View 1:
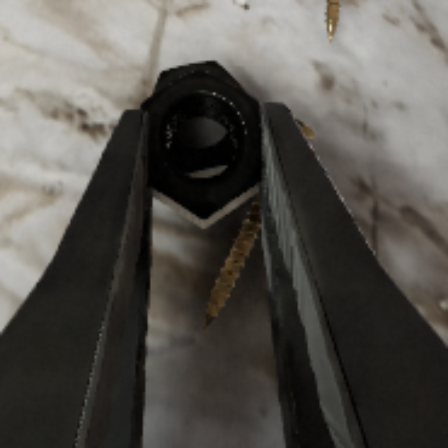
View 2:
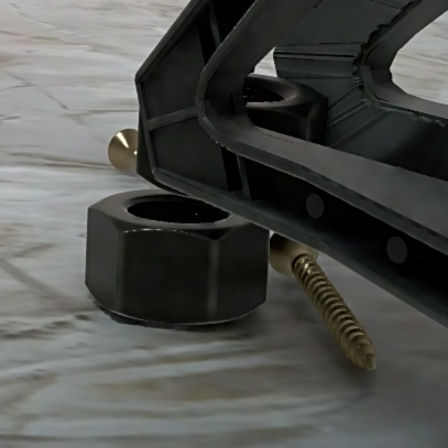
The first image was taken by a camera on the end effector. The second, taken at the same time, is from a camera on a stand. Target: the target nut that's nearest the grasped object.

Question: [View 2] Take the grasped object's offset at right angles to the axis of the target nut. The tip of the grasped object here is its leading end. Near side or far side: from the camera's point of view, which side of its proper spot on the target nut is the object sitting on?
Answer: Near side
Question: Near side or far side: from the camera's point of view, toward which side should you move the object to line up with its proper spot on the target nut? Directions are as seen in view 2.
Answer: Far side
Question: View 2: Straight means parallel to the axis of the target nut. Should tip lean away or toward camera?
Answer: toward
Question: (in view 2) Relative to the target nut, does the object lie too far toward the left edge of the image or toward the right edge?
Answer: It lies too far toward the right edge.
